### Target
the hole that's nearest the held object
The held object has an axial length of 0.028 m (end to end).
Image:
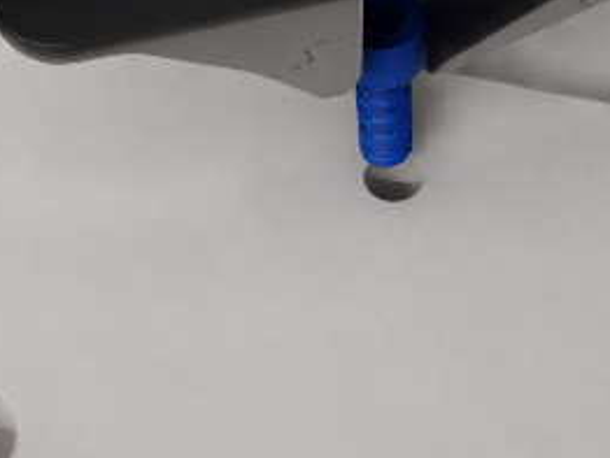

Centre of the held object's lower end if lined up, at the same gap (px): (393, 168)
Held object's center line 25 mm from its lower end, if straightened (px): (377, 33)
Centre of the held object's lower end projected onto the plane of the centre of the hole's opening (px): (386, 154)
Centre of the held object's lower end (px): (385, 146)
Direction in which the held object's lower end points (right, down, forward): [0.09, 0.64, 0.77]
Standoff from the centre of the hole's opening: 2 mm
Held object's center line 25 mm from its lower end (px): (380, 32)
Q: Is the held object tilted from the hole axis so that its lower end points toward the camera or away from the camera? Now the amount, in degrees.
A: Toward, 0.2°
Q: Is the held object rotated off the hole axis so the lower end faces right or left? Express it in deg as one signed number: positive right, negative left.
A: -1.1
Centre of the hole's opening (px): (394, 176)
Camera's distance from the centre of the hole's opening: 18.0 cm
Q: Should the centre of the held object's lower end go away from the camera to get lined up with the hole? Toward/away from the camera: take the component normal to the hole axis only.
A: No
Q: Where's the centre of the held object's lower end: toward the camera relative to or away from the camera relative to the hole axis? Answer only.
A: Away
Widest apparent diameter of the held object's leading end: 53 px
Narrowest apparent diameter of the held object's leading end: 41 px
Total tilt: 1.1°
